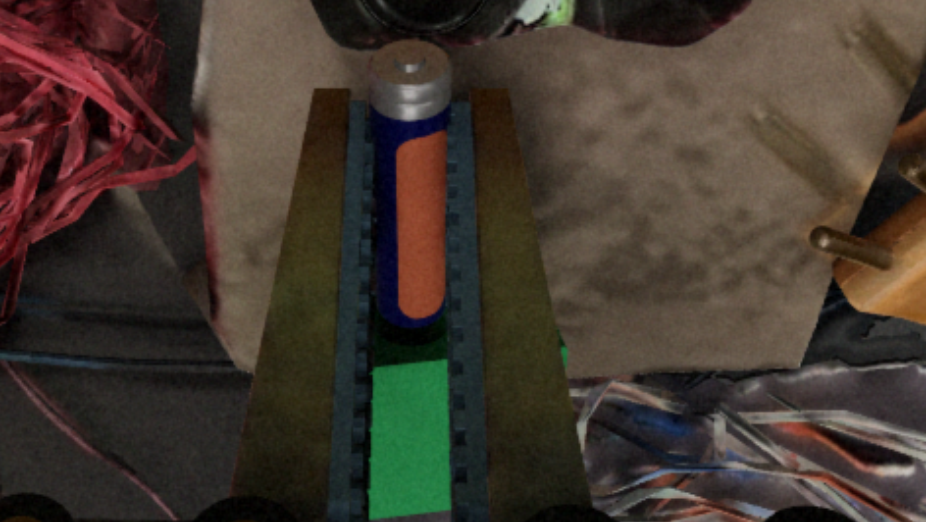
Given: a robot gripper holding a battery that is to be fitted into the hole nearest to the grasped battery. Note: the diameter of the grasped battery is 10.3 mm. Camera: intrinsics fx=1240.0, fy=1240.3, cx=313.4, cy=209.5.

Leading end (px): (411, 303)
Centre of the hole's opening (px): (410, 321)
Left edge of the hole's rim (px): (372, 320)
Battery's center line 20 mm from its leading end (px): (410, 203)
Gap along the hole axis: 5.0 mm
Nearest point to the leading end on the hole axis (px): (411, 295)
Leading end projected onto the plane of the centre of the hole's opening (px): (410, 330)

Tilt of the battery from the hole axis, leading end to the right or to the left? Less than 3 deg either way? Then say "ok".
ok

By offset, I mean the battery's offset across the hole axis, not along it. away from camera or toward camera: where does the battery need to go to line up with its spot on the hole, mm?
away from camera, 2.0 mm

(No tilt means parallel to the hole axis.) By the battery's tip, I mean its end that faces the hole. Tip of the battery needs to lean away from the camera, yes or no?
No

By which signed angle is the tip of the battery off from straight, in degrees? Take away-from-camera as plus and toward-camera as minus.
+9°
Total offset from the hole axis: 2.0 mm
